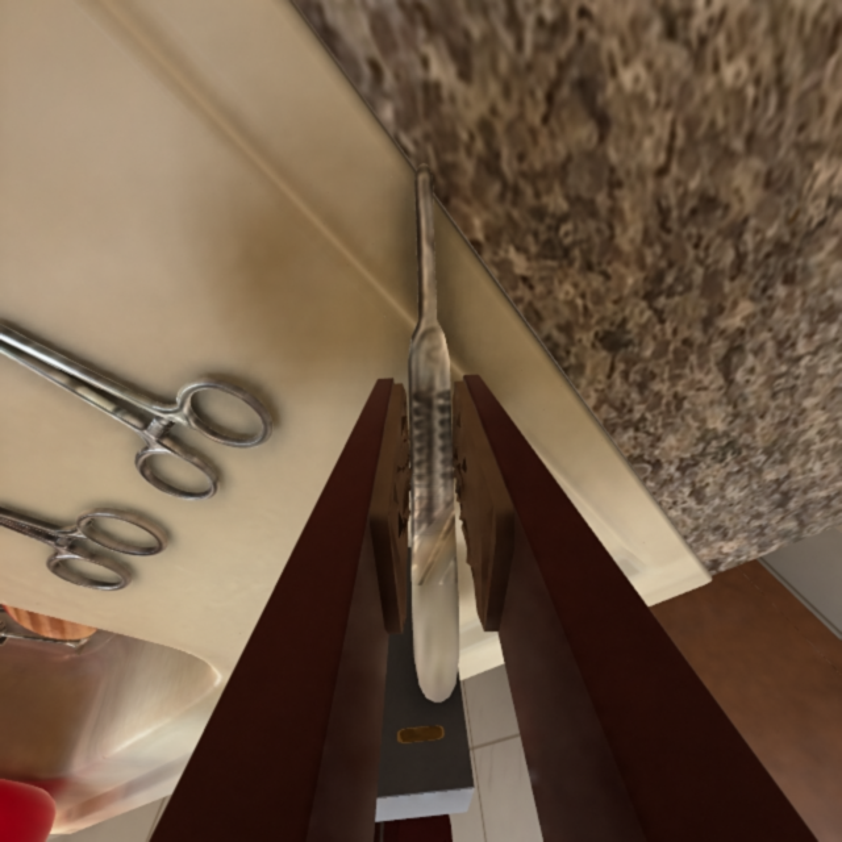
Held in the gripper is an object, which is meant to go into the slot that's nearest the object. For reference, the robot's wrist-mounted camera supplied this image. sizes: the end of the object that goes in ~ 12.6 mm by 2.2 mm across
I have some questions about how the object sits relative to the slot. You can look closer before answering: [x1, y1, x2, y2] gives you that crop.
[340, 570, 550, 780]
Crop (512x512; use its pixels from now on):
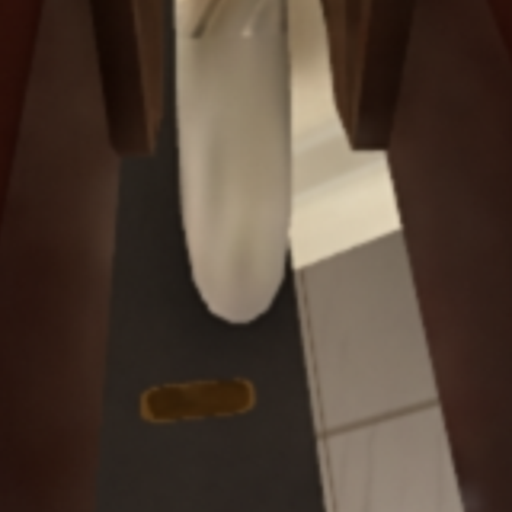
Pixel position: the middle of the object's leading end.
[239, 317]
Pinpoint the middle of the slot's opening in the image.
[197, 399]
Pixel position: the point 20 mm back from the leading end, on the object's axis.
[236, 181]
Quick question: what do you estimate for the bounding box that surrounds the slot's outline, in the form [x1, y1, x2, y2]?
[146, 381, 249, 419]
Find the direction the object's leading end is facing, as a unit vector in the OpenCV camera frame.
[0.03, 0.97, 0.22]
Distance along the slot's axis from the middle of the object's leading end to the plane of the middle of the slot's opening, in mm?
Can't tell exactly from nearly end-on: about 7 to 21 mm. A look from the side would settle it.
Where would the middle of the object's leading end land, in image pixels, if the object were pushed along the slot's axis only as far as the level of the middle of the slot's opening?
[241, 363]
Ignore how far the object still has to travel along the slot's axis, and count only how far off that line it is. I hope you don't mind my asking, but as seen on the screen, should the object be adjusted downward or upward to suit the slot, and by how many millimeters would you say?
Downward, 3.4 mm
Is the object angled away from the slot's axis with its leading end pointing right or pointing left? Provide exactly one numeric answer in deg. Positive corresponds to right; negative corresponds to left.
-0.6
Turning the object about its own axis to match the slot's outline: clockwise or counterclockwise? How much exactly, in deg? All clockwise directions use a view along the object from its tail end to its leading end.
1.4 deg counterclockwise
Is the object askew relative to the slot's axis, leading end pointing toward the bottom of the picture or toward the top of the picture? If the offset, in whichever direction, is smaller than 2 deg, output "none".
down
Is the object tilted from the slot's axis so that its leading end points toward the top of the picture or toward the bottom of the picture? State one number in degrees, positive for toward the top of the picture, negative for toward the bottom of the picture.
-20.8
